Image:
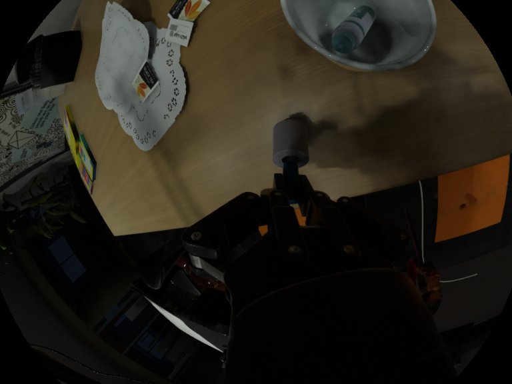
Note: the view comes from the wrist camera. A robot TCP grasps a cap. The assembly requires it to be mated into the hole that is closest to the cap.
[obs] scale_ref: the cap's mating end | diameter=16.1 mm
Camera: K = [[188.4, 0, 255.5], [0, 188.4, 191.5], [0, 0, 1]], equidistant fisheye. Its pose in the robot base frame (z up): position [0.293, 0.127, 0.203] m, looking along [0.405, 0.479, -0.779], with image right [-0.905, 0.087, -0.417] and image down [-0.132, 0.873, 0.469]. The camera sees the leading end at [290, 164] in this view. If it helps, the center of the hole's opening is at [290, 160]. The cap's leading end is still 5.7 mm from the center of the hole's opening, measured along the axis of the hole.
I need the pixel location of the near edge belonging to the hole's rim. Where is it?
[290, 155]

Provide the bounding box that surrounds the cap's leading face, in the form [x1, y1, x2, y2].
[283, 160, 298, 168]

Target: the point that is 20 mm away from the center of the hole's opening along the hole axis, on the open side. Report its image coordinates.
[291, 179]

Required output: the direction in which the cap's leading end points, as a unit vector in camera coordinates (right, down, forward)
[0.07, -0.94, 0.34]

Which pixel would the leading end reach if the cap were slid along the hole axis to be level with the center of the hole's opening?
[290, 159]

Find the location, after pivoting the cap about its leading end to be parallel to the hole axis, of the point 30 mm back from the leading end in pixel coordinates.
[290, 195]

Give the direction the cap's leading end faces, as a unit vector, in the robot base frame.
[0.20, -0.65, -0.73]

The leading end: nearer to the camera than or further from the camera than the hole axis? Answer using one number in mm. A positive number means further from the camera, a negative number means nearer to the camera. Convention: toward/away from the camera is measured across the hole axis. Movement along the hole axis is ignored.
-2

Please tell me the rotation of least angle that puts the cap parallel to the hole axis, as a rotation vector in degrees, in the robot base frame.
[1, 0, 1]

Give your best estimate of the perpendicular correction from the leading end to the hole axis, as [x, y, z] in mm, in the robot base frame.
[0.0, 1.5, -1.3]

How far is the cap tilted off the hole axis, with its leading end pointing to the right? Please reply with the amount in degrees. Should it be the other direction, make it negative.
0.5
